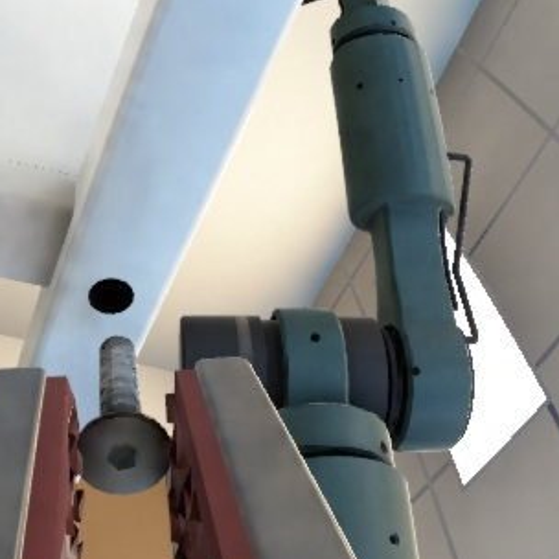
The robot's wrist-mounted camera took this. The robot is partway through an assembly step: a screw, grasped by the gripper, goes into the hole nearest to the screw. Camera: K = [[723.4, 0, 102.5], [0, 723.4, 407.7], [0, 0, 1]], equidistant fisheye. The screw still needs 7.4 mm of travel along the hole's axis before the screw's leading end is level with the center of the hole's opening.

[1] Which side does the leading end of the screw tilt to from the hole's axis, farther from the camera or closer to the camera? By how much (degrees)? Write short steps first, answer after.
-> Leading end at (117, 350)
20 mm back along its center line: (121, 427)
If it were straight, that would be at (121, 468)
The difference has a component of 34.4 px closer to the camera
At about 5.57 px/mm, that's 34.4 / 5.57 = 6.2 mm
Its tail end leans asin(6.2 / 20) = 18° that way, so its leading end points farther from the camera
Answer: 18 degrees farther
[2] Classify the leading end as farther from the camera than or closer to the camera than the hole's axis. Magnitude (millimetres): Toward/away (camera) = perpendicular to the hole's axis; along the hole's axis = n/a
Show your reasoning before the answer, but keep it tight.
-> Leading end at (117, 350), hole at (111, 296)
Gap along the axis ≈ 7.4 mm
Pushed straight in, it lands at (115, 314)
Its miss has a component of 18.1 px farther from the camera
Scale that way ≈ 5.48 px/mm
Offset = 18.1 / 5.48 = 3.3 mm
Answer: 3.3 mm farther
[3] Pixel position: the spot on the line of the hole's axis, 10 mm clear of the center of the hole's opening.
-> (112, 345)
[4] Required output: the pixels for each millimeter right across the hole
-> 7.2
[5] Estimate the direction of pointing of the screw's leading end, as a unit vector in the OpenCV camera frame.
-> [-0.01, -0.50, 0.87]
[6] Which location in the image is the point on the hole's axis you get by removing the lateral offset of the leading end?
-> (112, 331)
